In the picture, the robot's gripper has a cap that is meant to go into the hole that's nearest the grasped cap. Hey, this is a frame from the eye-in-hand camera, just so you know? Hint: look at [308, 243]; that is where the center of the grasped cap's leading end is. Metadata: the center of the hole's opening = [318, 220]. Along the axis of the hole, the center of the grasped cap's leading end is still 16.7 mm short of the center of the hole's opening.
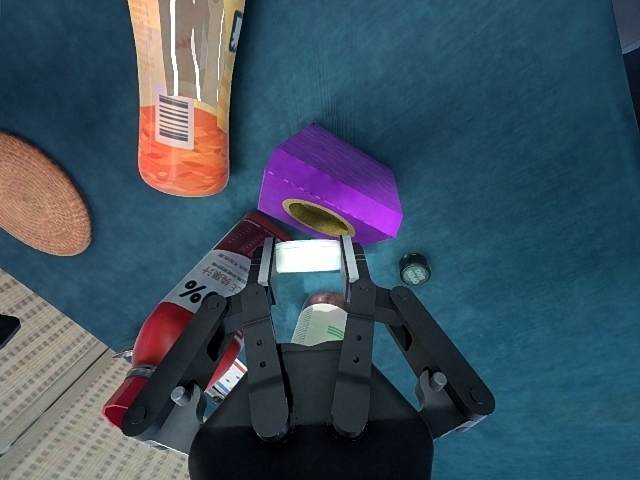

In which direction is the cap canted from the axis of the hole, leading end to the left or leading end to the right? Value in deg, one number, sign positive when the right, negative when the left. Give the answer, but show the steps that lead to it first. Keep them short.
Leading end at [308, 243]
10 mm back along its center line: [308, 259]
If it were straight, that would be at [301, 257]
The difference has a component of 7.0 px to the right
At about 1.6 px/mm, that's 7.0 / 1.6 = 4.4 mm
Its tail end leans asin(4.4 / 10) = 26° that way, so its leading end points to the left
Answer: -26

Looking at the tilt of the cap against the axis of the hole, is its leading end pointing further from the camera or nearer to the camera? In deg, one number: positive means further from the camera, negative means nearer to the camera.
-6
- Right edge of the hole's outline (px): [347, 233]
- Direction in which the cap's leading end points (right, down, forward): [-0.05, -0.99, 0.11]
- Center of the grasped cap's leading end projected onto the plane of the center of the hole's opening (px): [318, 220]
